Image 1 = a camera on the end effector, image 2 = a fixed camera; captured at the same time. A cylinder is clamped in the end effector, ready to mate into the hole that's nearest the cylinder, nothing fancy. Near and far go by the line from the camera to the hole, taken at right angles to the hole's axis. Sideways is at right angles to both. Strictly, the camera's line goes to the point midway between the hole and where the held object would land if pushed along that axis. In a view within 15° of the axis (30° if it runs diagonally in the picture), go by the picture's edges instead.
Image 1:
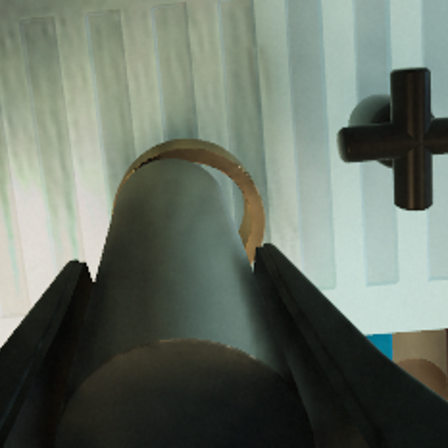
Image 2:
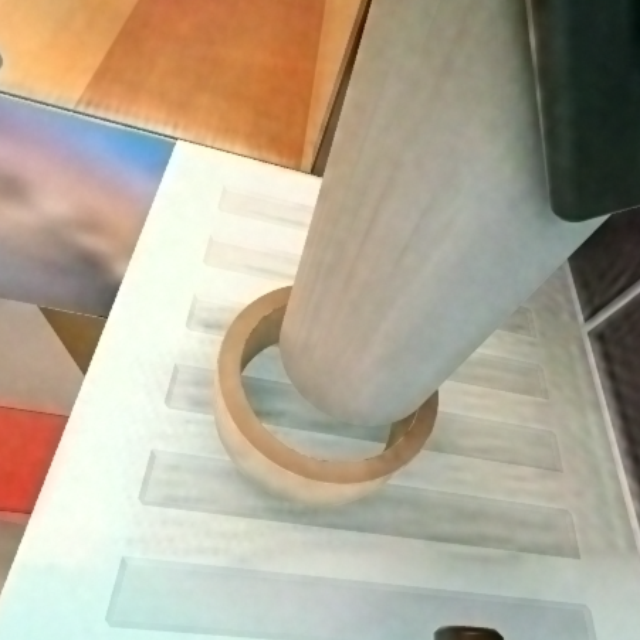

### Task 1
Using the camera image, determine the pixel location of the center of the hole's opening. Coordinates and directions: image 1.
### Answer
(188, 224)

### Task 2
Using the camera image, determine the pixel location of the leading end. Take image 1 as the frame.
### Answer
(170, 213)

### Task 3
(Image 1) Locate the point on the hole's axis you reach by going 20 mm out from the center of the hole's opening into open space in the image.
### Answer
(191, 251)

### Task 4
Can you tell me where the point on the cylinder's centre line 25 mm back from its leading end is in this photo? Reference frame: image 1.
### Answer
(172, 248)

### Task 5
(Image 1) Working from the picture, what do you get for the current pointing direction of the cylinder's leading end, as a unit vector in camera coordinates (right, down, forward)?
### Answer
[0.01, -0.18, 0.98]

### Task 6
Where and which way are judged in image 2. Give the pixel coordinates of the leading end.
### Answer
(359, 351)

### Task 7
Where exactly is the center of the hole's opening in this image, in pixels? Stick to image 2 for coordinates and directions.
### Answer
(334, 372)

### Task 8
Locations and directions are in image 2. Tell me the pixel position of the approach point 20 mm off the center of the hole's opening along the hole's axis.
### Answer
(370, 305)

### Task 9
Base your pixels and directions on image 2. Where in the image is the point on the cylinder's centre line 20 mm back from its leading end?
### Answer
(399, 280)

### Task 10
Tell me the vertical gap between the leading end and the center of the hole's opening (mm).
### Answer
1.9

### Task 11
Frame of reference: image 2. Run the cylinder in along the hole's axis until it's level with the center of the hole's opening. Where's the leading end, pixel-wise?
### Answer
(355, 356)

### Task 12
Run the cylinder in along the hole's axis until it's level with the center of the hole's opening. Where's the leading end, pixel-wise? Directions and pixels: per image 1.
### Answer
(170, 211)

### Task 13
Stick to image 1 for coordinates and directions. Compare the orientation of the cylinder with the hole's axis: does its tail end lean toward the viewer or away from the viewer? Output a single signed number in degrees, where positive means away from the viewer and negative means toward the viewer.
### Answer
+1

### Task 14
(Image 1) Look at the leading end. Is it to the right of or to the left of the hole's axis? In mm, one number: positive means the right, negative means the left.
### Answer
-4.3

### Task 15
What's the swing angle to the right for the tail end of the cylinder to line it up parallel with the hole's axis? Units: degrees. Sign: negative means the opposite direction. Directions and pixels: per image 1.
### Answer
-1

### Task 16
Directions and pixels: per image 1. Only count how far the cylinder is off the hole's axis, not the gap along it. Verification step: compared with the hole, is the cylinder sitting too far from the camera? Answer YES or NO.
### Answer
NO
